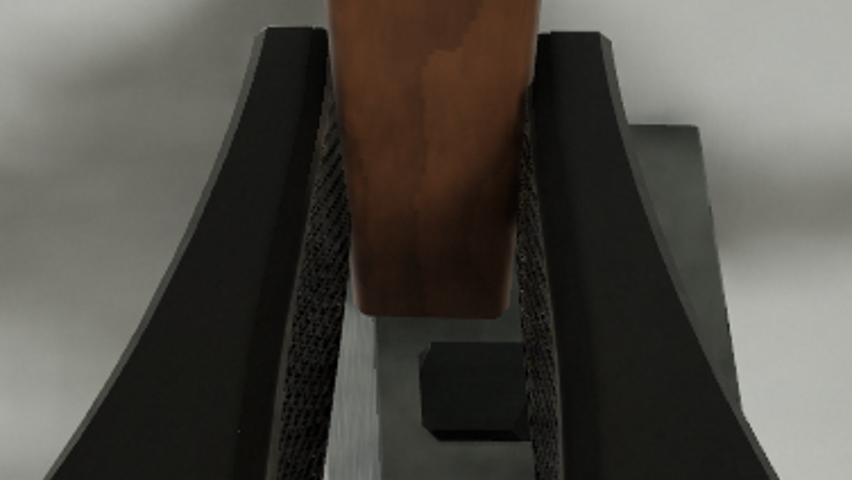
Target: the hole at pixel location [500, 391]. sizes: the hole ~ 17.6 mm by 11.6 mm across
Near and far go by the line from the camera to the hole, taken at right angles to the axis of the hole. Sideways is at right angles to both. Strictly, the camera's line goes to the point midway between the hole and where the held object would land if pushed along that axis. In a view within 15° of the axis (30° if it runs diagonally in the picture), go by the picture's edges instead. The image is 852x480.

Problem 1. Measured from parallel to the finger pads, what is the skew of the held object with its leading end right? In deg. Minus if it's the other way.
-1.6

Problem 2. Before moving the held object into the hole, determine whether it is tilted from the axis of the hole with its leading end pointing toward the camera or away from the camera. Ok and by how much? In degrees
4.1° away

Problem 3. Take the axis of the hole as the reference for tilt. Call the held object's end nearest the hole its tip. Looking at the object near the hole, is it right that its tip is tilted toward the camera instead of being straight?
No

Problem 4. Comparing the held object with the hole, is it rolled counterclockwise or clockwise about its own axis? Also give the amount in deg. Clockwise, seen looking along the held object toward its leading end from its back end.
4.8° clockwise

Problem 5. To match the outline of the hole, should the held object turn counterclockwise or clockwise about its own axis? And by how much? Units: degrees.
4.8° counterclockwise

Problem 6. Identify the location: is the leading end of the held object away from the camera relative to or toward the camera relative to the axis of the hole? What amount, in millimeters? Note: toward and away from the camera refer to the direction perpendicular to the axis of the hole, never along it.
3.8 mm away

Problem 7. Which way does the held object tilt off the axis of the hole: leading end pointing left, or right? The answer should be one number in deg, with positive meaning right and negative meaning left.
+7.7

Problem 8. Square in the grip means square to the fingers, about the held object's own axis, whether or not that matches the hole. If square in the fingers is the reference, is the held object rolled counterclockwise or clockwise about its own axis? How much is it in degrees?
0.3° counterclockwise
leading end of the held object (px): (431, 279)
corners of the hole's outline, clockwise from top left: (417, 341), (574, 343), (584, 441), (423, 440)
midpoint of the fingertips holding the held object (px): (432, 104)
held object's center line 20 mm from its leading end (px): (432, 189)
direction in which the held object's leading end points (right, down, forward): [0.07, 0.44, 0.89]
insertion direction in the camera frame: [-0.09, 0.45, 0.89]
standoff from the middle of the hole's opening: 10.5 mm
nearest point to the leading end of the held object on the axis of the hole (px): (519, 352)
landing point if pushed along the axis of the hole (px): (417, 321)
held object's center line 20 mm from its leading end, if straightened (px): (464, 187)
